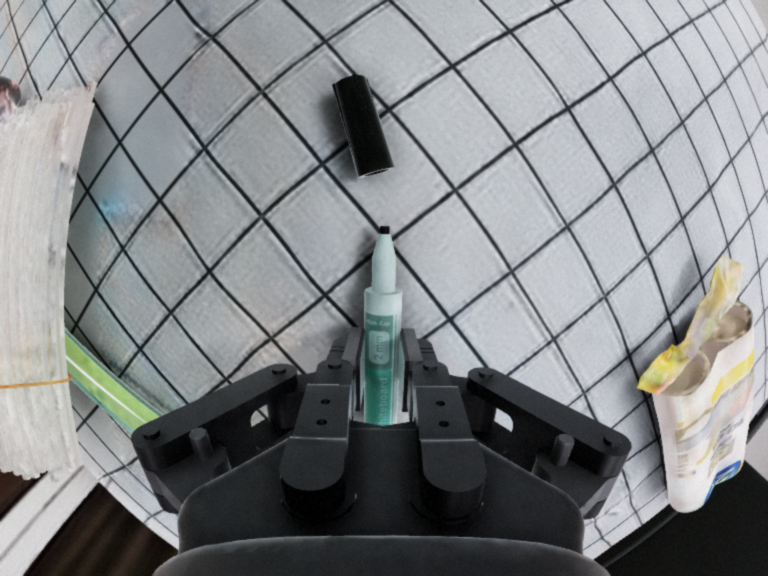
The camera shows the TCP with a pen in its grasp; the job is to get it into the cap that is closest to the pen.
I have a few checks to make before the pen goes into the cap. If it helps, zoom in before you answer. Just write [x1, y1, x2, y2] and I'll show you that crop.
[320, 150, 480, 310]
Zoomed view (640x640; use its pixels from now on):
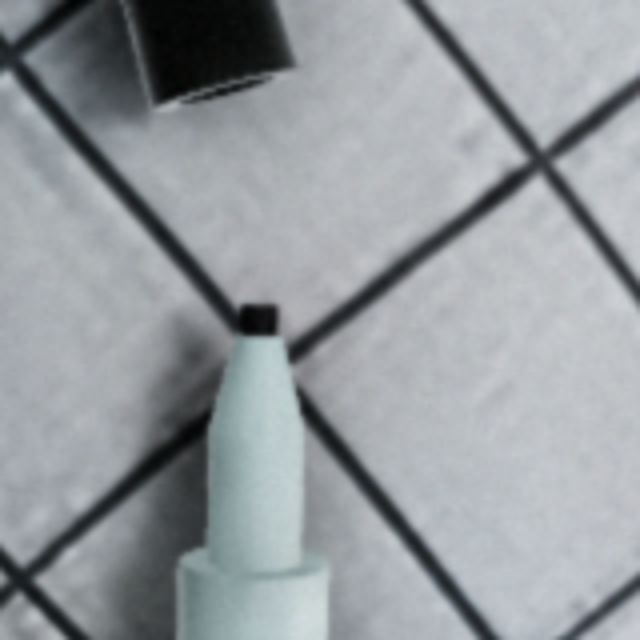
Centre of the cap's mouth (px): (226, 90)
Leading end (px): (259, 304)
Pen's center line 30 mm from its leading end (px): (253, 585)
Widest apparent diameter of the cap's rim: 100 px
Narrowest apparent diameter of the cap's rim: 9 px
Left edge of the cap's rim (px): (177, 104)
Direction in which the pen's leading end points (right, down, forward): [0.02, -0.97, -0.23]
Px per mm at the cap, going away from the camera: 0.8
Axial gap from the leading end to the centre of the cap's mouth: 22 mm
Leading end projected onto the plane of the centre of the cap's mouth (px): (201, 98)
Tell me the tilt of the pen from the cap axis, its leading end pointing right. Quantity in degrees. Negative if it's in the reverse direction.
16.8
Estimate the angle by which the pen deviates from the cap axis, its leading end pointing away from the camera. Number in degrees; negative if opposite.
0.5
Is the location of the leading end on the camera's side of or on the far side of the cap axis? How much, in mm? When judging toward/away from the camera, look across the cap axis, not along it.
Unclear from this view: probably between 3 mm to the camera's side and 17 mm to the far side. I'd look again from closer, or from another side.
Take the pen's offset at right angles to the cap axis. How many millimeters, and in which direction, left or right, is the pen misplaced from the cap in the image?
3 mm, left
